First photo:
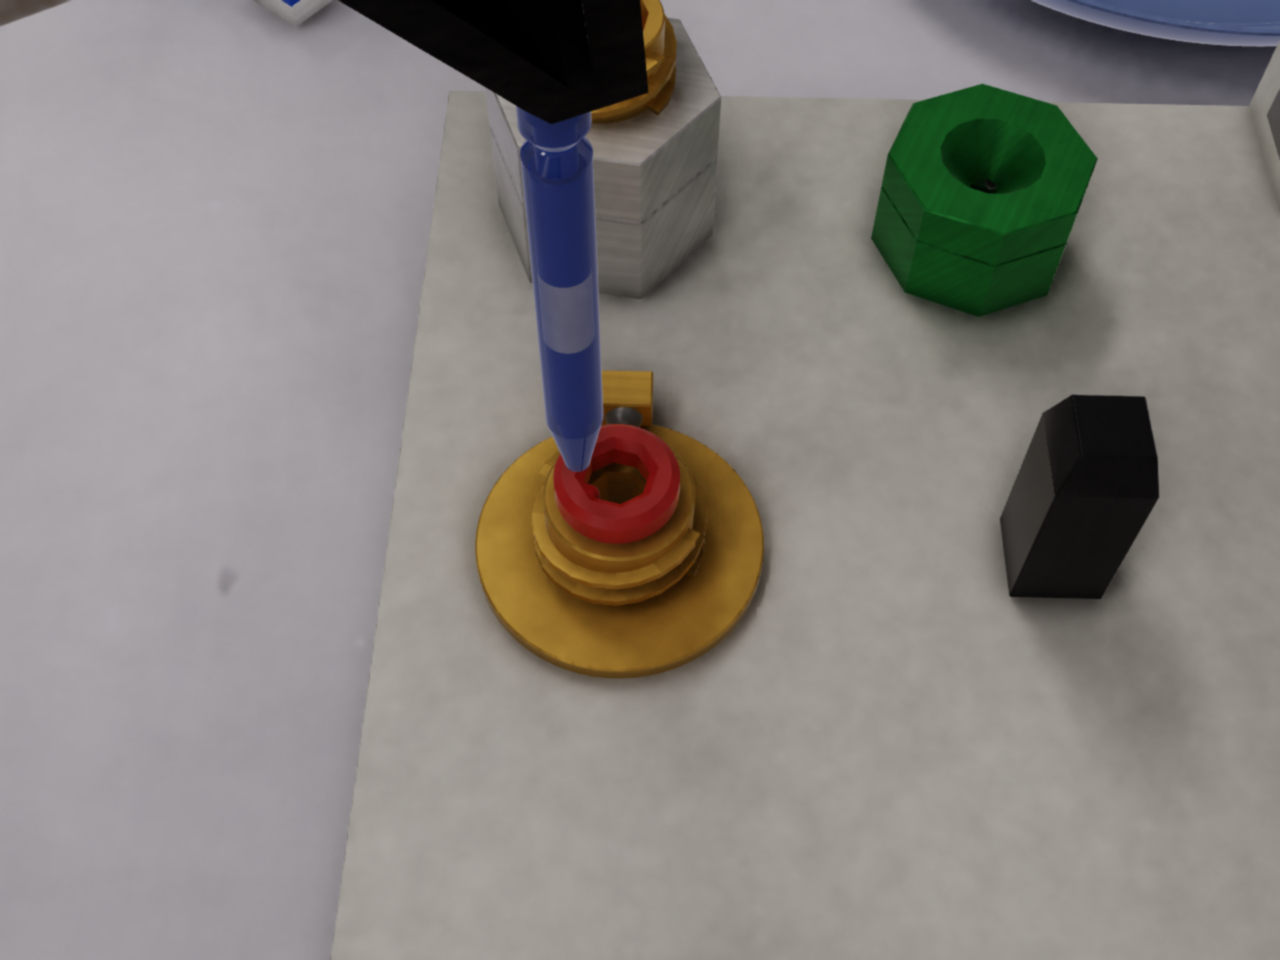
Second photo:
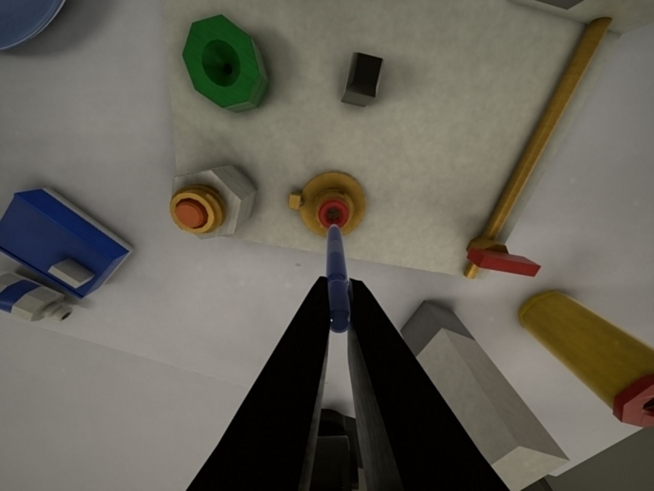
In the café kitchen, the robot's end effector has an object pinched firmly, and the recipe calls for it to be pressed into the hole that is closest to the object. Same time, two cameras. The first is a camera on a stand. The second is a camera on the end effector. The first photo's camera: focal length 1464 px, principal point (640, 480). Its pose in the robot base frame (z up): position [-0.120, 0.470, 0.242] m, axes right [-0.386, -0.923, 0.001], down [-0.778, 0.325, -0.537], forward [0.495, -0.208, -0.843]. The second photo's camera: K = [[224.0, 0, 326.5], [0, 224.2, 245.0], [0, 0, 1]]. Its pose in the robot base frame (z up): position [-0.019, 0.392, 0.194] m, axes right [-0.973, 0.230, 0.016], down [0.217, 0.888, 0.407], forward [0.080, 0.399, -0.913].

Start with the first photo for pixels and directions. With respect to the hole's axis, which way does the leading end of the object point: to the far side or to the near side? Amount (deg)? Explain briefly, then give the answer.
If it were straight, the object would be seen about 33° from end-on
It's seen about 35° from end-on
Its rear end leans 35 - 33 = 2° to the far side, so its leading end points to the near side
Final answer: Near side, 2 deg
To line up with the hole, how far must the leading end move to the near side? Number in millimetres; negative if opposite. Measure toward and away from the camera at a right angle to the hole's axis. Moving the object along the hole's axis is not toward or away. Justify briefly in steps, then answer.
The first photo: leading end at (577, 462), hole at (616, 471)
The second photo: leading end at (333, 226), hole at (333, 215)
Let g be the gap along the axis, d the offset away from the first photo's camera, and s the offset to the right in the first photo
s ≈ -5.4 mm
In the first photo it looks 1.4 mm out along the axis: 0.54 g + 0.84 d + 0.02 s = 1.4
In the second photo it looks -0.8 mm across the axis (right is positive): -0.96 d + 0.27 s = -0.8
Solving: g = 3.9 mm, d = -0.7 mm
Final answer: -0.7
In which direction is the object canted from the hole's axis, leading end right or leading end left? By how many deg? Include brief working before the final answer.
Leading end at (577, 462)
50 mm back along its center line: (560, 204)
If it were straight, that would be at (561, 213)
The difference has a component of 1.4 px left
At about 9.08 px/mm, that's 1.4 / 9.08 = 0.2 mm
Its rear end leans asin(0.2 / 50) = 0° that way
Final answer: 0 deg
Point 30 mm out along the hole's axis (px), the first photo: (613, 340)
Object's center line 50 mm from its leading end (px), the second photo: (336, 271)
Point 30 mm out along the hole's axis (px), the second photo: (336, 234)
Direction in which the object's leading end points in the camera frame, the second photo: [0.01, -0.41, 0.91]
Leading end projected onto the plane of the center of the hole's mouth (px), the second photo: (333, 224)
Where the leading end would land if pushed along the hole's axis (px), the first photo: (578, 477)
